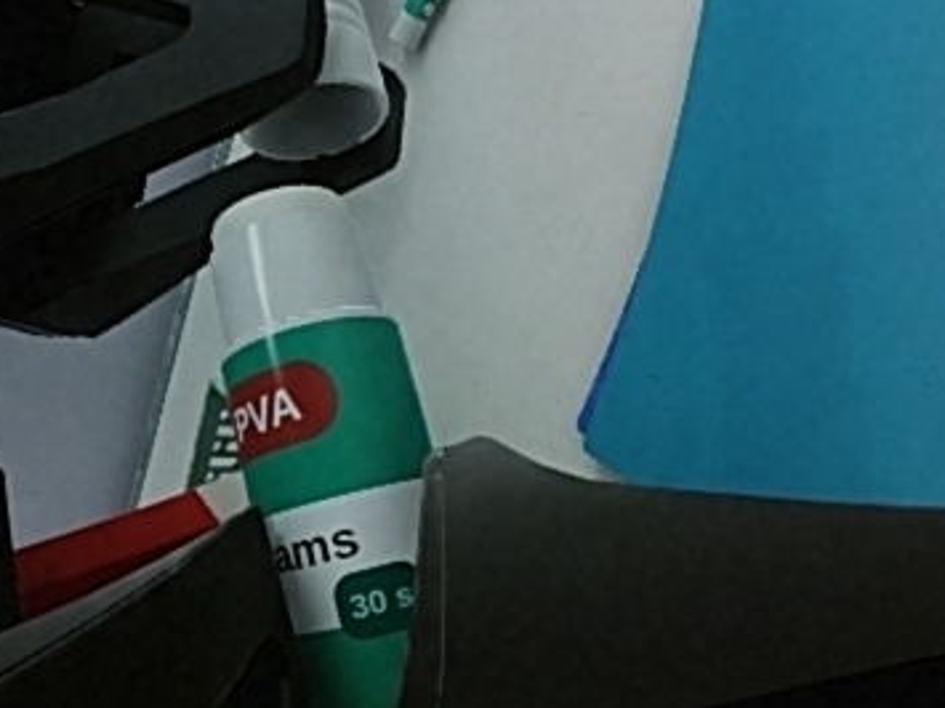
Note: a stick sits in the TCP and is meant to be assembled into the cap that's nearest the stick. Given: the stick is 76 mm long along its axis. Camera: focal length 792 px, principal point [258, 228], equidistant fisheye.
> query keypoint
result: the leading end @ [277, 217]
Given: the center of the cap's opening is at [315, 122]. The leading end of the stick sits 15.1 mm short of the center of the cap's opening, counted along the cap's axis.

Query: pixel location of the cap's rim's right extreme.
[382, 109]
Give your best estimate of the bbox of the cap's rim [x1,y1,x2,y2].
[247, 82, 381, 157]
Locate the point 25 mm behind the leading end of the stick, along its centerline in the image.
[330, 430]
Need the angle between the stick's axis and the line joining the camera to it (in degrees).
64°
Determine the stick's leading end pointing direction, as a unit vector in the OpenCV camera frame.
[-0.21, -0.88, 0.43]
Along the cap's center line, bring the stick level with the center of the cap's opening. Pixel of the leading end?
[257, 107]
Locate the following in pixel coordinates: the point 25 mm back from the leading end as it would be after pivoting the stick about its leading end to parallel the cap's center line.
[315, 433]
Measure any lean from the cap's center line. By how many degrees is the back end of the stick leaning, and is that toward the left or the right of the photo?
4°, toward the right.
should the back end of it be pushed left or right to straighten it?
left
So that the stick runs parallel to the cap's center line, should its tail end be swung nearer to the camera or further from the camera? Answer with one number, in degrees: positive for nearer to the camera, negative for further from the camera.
-1
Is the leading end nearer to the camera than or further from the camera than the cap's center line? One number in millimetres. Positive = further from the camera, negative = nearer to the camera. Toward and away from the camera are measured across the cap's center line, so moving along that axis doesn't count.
-6
